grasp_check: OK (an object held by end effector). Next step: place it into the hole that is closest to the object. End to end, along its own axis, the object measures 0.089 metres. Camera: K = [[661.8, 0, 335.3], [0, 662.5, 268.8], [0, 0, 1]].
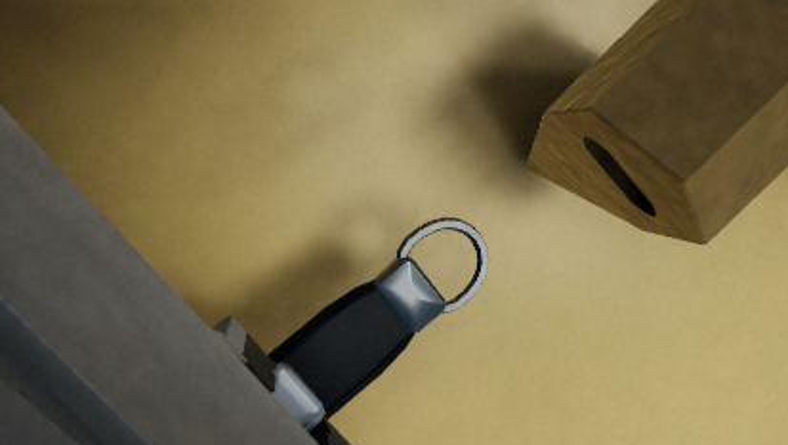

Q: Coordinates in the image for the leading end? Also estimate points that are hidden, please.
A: (480, 233)
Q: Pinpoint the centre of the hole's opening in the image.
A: (619, 177)
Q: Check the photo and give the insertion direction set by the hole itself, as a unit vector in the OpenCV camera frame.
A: [0.71, -0.70, -0.06]
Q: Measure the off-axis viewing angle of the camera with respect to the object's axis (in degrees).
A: 76°
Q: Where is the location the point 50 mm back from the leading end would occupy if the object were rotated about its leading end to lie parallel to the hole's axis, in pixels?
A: (323, 387)
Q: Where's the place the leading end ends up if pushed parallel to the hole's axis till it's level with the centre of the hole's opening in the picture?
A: (564, 151)
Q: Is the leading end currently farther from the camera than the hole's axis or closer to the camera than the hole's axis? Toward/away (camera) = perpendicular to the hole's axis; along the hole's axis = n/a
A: Farther
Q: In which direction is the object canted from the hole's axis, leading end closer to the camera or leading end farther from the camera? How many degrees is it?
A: Farther, 7°
